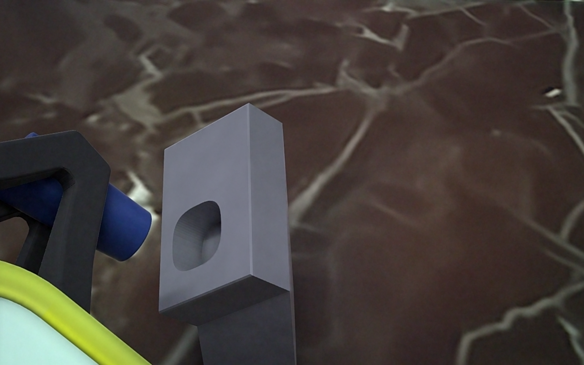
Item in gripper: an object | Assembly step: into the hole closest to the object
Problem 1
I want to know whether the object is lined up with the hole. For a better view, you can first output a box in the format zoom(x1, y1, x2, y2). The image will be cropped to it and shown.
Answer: zoom(10, 35, 340, 365)
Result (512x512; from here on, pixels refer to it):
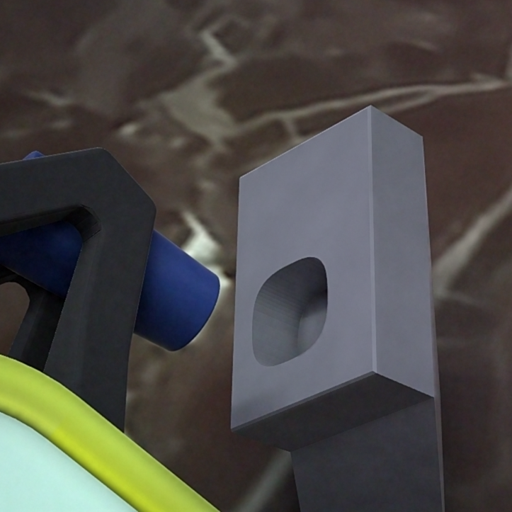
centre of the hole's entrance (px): (289, 311)
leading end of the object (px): (193, 313)
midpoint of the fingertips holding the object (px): (105, 206)
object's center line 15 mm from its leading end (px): (123, 271)
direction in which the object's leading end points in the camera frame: [0.71, 0.51, 0.48]
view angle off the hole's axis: 52.0°
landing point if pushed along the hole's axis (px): (309, 360)
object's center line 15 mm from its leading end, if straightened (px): (125, 285)
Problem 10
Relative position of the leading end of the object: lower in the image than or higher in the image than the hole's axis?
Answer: lower
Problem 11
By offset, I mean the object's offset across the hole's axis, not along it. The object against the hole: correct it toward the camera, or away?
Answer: away
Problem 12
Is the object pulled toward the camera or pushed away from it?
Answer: pulled
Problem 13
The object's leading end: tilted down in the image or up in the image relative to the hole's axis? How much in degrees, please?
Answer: 7.8° down
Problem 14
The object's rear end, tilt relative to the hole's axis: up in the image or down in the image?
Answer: up
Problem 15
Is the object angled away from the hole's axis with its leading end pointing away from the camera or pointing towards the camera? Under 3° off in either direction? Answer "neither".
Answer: towards
